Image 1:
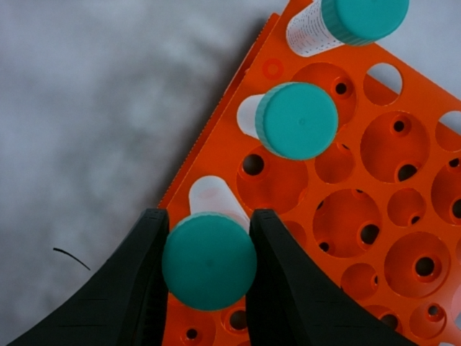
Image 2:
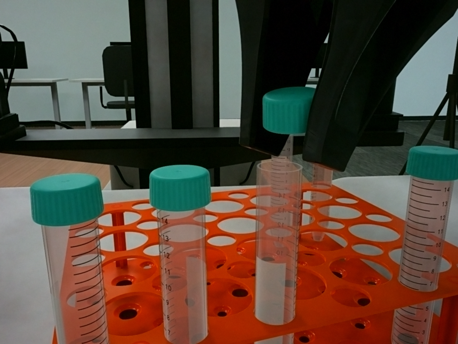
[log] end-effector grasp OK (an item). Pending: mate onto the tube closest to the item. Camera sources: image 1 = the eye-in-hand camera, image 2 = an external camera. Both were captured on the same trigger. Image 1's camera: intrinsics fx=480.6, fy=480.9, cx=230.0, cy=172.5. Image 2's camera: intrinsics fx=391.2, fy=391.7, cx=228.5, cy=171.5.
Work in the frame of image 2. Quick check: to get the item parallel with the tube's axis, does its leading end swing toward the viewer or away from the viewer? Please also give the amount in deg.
11° toward
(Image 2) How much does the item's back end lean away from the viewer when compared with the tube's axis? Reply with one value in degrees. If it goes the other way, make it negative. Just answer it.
-11
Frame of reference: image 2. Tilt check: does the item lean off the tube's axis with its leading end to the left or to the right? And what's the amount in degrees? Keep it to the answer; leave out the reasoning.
4° right
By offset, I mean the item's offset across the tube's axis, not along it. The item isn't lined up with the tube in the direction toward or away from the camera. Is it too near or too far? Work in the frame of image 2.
Too near
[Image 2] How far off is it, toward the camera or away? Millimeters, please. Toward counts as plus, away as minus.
+3.9 mm
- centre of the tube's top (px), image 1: x=225, y=240
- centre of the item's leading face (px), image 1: x=208, y=257
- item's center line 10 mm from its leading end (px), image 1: x=209, y=263
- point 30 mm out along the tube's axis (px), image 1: x=240, y=281
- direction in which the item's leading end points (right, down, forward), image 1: [-0.08, 0.05, 1.00]
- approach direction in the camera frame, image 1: [-0.11, -0.14, 0.98]
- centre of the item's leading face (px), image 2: x=293, y=123
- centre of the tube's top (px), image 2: x=279, y=166
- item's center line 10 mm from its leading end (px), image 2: x=292, y=95
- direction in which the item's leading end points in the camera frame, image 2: [0.10, 0.90, 0.42]
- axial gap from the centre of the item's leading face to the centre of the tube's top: 16.3 mm
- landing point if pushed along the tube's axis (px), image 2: x=291, y=169
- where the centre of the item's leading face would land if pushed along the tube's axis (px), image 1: x=204, y=238
